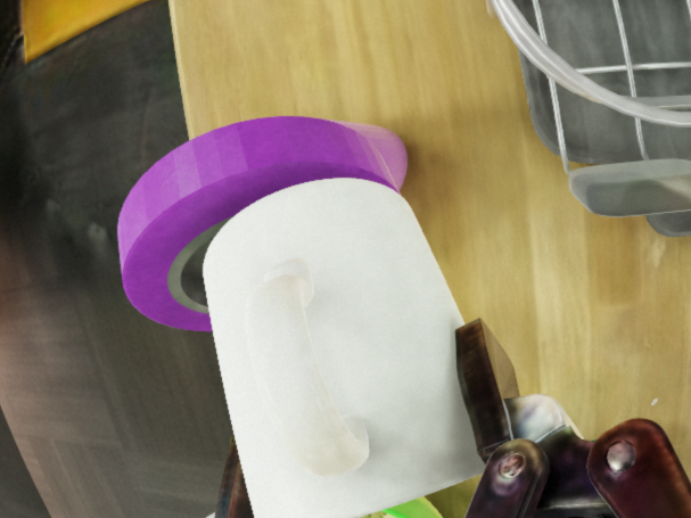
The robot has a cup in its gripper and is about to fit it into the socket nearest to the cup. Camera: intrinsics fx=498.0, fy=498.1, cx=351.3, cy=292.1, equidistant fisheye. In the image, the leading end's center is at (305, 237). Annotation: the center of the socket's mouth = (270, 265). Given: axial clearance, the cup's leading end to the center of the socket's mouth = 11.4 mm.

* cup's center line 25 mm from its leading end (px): (328, 307)
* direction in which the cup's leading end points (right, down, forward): [-0.30, -0.86, 0.40]
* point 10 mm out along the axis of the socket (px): (276, 288)
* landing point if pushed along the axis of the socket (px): (296, 209)
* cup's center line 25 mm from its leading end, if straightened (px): (329, 307)
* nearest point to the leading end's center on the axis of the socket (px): (277, 291)

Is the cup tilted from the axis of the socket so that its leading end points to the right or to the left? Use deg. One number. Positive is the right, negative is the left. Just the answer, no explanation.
1

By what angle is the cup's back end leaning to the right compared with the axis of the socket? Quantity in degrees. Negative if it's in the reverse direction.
-1

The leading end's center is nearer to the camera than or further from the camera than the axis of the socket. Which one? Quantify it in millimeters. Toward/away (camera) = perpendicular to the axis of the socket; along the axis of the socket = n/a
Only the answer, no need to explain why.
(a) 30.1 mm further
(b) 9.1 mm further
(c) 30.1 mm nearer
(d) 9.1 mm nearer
c
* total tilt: 1°
